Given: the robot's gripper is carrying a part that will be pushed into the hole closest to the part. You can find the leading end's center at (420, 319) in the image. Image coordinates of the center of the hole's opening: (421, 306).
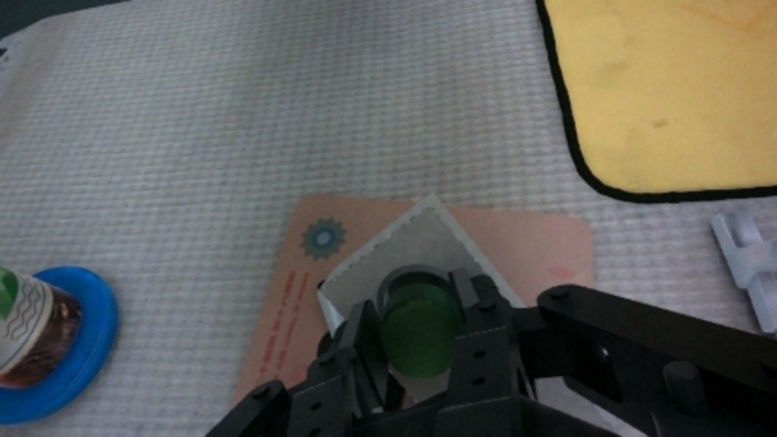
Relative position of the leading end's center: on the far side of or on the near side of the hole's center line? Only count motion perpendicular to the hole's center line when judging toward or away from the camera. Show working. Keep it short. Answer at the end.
Leading end at (420, 319), hole at (421, 306)
Gap along the axis ≈ 7.2 mm
Pushed straight in, it lands at (421, 311)
Its miss has a component of 3.9 px to the far side
Scale that way ≈ 2.3 px/mm
Offset = 3.9 / 2.3 = 1.7 mm
=> far side
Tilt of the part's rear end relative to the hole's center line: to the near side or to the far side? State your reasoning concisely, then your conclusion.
Leading end at (420, 319)
20 mm back along its center line: (422, 343)
If it were straight, that would be at (417, 345)
The difference has a component of 3.2 px to the near side
At about 2.64 px/mm, that's 3.2 / 2.64 = 1.2 mm
Its rear end leans asin(1.2 / 20) = 3° that way, so its leading end points to the far side
=> near side
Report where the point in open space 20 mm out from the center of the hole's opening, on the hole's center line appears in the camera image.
(418, 330)
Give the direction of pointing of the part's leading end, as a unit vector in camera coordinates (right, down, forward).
[0.05, -0.18, 0.98]
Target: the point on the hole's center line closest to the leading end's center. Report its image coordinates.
(420, 314)
